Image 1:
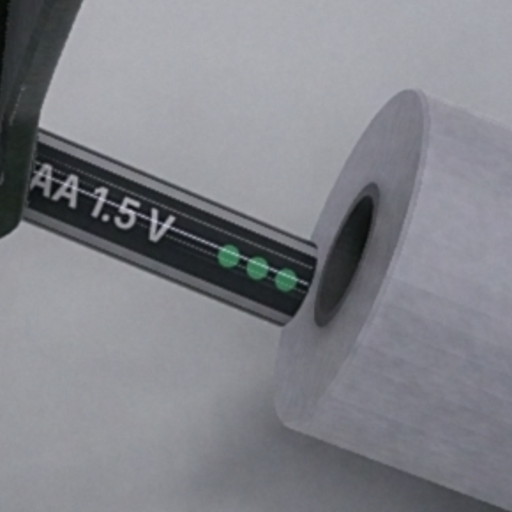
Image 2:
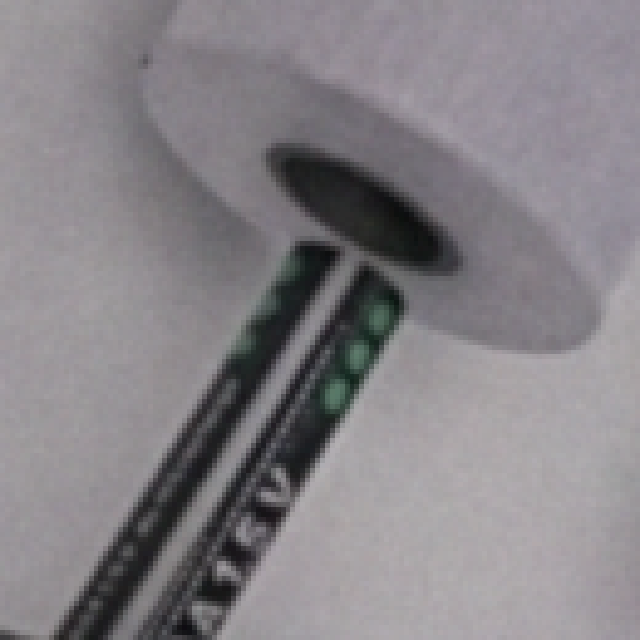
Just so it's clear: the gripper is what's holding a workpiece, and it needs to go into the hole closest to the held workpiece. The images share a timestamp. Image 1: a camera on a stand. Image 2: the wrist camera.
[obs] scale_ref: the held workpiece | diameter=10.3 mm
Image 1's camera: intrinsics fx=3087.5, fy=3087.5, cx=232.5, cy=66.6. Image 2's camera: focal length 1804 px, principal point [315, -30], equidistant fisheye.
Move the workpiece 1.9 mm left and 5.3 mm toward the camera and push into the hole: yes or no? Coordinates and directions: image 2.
No. Tilt the workpiece's tail end 3° away from the camera, pivoting on its leading end. Then make that move, and guide it straight in.
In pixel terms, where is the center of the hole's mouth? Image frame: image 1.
[346, 254]
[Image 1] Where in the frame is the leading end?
[300, 286]
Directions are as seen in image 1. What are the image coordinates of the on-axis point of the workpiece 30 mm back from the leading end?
[57, 185]
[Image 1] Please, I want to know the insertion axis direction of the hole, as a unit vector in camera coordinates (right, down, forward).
[0.91, 0.36, 0.18]
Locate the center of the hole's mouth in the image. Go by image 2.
[361, 211]
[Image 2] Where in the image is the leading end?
[352, 273]
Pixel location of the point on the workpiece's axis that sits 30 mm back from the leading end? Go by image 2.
[155, 601]
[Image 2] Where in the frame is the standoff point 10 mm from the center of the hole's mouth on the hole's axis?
[294, 319]
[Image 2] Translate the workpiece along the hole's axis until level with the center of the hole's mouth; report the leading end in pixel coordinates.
[370, 242]
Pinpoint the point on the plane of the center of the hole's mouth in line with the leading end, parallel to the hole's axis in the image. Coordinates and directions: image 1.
[325, 296]
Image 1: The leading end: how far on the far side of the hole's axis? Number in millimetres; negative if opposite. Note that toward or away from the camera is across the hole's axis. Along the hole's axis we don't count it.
2.3
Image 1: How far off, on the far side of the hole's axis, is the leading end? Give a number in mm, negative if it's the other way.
2.3
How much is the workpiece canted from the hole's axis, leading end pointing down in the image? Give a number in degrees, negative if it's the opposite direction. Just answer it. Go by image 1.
1
